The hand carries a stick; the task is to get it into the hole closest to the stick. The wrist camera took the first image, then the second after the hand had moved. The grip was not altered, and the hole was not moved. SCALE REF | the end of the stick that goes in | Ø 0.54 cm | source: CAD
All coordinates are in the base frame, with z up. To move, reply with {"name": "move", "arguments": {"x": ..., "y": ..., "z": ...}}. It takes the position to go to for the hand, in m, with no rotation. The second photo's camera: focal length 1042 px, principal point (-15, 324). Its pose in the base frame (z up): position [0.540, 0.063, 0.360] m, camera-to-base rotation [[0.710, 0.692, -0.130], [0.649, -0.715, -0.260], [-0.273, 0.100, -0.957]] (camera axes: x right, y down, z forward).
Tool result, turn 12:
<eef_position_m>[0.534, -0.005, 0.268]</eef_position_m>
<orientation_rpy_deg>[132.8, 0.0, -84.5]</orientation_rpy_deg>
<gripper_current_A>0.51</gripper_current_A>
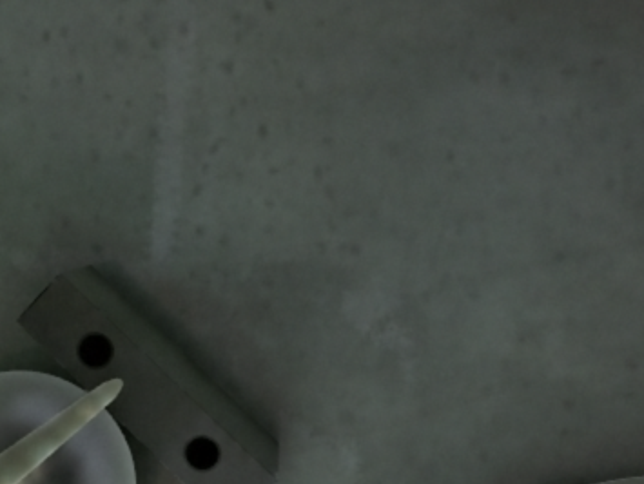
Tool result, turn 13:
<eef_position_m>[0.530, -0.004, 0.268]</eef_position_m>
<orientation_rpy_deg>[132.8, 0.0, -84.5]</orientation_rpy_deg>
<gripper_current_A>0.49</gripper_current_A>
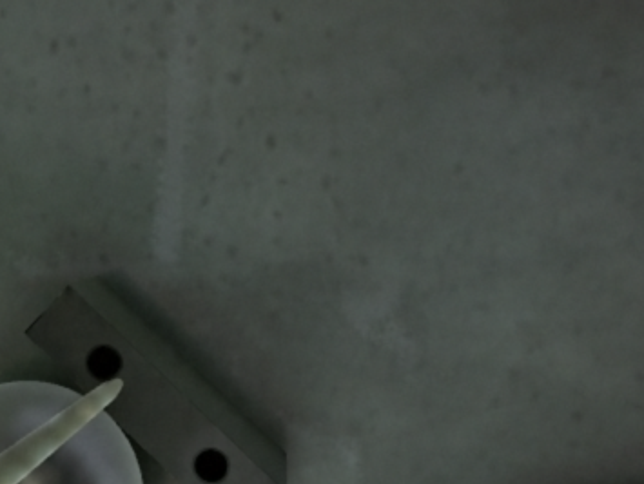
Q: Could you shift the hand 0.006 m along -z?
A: {"name": "move", "arguments": {"x": 0.530, "y": -0.004, "z": 0.262}}
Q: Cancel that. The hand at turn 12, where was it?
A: [0.534, -0.005, 0.268]
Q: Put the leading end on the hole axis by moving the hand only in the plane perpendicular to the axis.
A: {"name": "move", "arguments": {"x": 0.523, "y": -0.005, "z": 0.268}}
